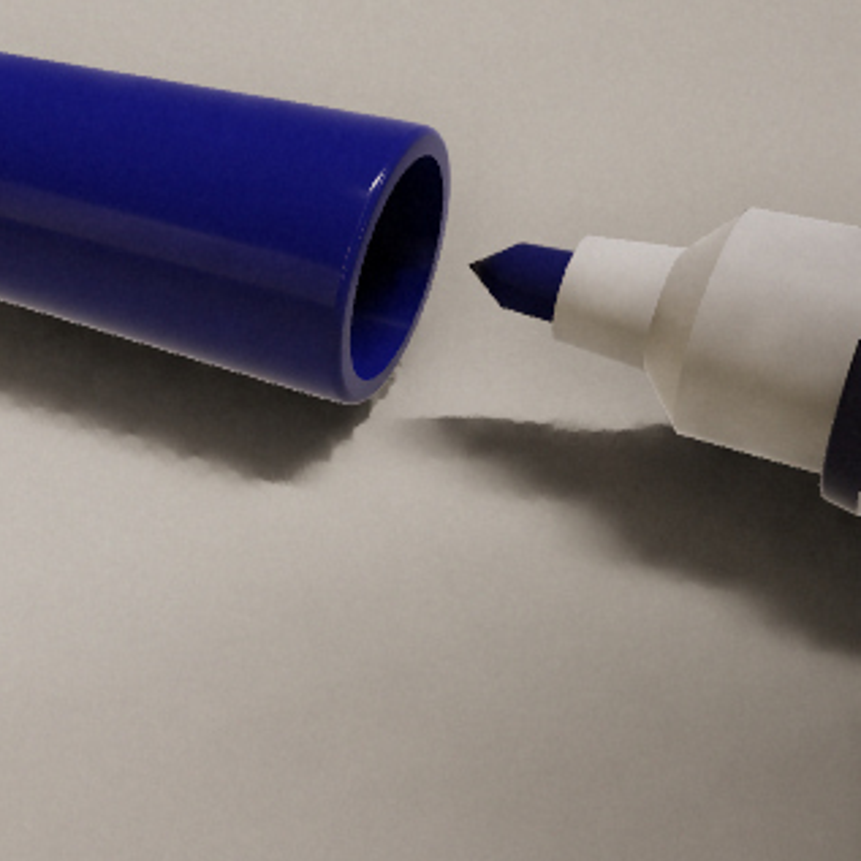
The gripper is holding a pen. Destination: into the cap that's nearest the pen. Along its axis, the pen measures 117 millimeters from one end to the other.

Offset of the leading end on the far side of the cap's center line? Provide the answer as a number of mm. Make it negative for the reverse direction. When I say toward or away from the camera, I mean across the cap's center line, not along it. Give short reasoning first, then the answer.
Leading end at [467, 264], cap at [397, 269]
Gap along the axis ≈ 4.8 mm
Pushed straight in, it lands at [398, 248]
Its miss has a component of 4.7 px to the near side
Scale that way ≈ 4.44 px/mm
Offset = 4.7 / 4.44 = 1.1 mm
So: -1.1
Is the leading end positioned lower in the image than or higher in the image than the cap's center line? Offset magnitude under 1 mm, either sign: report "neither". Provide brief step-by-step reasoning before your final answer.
Leading end at [467, 264], cap at [397, 269]
Gap along the axis ≈ 4.8 mm
Pushed straight in, it lands at [398, 248]
Its miss has a component of 20.5 px toward the top of the picture
Scale that way ≈ 15.27 px/mm
Offset = 20.5 / 15.27 = 1.3 mm
So: higher
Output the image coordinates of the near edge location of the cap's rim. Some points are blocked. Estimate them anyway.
[362, 261]
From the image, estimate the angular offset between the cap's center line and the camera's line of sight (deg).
73°
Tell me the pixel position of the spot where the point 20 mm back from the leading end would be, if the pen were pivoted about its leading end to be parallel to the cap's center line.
[782, 338]
